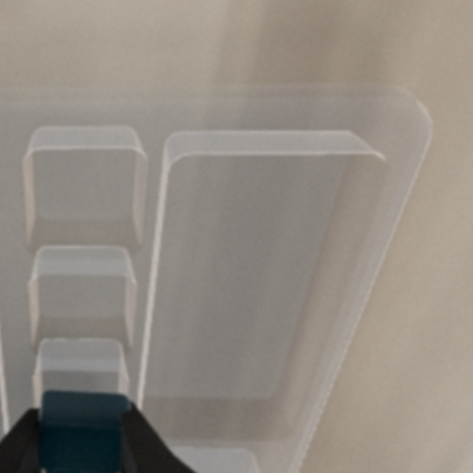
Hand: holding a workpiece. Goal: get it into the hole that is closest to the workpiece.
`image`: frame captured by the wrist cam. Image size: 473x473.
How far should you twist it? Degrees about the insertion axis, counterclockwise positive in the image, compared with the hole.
+4
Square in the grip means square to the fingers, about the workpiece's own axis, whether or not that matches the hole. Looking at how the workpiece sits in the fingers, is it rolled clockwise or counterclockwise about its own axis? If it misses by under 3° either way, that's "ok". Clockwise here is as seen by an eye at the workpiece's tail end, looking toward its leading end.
clockwise
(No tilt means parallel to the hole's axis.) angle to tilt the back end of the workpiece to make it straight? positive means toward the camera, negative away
+2°
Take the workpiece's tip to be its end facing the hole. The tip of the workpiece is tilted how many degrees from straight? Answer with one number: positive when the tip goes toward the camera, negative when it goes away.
+2°
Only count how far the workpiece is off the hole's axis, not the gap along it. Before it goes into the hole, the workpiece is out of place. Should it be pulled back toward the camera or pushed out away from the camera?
Pulled back
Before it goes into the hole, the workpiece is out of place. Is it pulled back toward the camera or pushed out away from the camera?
Pushed out
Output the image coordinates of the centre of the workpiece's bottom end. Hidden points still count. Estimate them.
(82, 414)
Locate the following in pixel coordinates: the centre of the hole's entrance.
(80, 405)
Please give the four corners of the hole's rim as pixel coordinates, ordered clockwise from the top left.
(32, 370), (130, 373), (124, 437), (35, 434)
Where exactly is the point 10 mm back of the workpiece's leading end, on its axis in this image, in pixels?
(82, 451)
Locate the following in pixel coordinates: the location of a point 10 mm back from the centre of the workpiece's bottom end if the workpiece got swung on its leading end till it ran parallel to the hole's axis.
(82, 450)
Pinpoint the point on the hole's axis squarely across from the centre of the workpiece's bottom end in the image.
(80, 409)
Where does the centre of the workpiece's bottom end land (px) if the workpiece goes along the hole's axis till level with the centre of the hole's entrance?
(82, 410)
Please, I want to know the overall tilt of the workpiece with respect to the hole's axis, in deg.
2°
